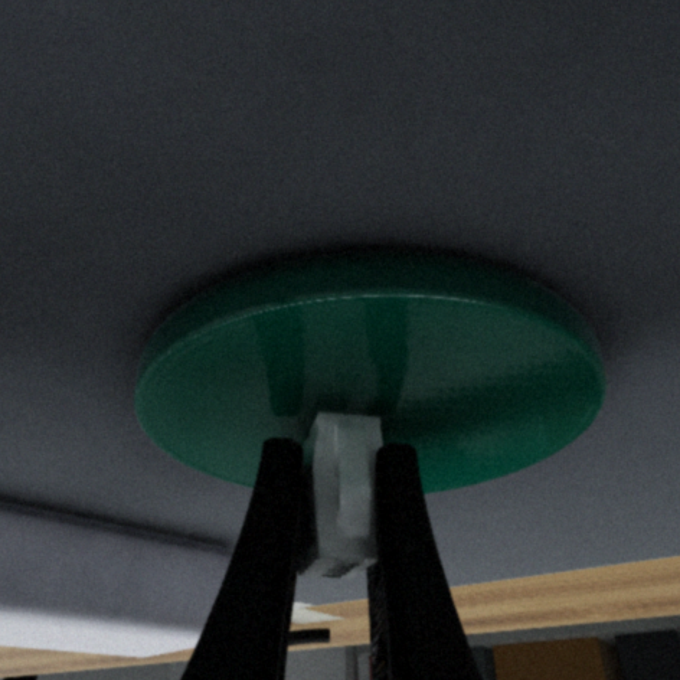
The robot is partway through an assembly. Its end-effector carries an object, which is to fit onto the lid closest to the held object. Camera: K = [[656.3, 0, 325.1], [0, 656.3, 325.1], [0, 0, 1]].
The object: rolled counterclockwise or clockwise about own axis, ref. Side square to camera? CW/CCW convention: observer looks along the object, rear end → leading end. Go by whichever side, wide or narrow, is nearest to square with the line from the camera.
clockwise

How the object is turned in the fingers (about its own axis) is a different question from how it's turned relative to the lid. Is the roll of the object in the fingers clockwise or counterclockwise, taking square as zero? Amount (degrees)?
9.0° clockwise

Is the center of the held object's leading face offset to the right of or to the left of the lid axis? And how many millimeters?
6 mm left

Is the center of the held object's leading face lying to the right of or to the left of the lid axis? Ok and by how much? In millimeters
6 mm left

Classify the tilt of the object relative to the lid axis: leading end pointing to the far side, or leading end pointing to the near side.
near side

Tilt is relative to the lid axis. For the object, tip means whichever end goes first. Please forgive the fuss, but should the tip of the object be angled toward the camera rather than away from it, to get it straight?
No

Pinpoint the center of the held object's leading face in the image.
(336, 434)

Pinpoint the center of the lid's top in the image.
(367, 426)

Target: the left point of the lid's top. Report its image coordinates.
(141, 432)

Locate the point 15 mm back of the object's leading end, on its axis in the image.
(338, 515)

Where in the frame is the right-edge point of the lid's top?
(598, 419)

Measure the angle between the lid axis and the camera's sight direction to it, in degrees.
65.7

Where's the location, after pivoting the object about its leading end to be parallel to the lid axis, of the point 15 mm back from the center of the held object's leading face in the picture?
(338, 513)

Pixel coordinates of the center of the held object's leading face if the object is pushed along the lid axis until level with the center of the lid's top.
(336, 428)
